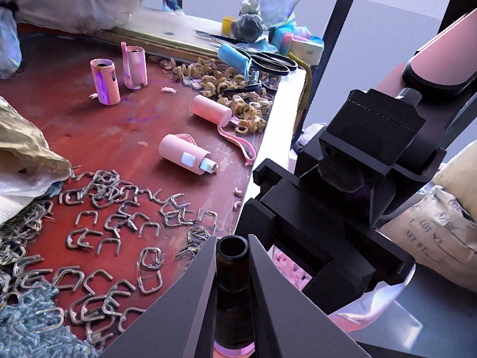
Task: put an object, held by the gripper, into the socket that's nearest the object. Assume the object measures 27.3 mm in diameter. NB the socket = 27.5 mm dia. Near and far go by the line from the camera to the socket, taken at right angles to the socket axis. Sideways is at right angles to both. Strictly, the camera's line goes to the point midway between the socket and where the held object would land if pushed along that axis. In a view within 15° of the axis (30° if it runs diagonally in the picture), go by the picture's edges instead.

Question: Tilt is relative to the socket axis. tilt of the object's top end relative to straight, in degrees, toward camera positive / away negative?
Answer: -8°
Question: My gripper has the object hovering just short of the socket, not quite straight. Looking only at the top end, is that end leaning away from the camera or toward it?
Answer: Away from the camera.
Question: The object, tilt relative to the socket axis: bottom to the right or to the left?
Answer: Right
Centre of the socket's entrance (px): (234, 324)
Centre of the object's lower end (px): (234, 321)
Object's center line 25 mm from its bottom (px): (233, 290)
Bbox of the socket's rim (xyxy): [207, 296, 259, 355]
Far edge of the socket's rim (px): (246, 300)
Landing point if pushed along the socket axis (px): (233, 324)
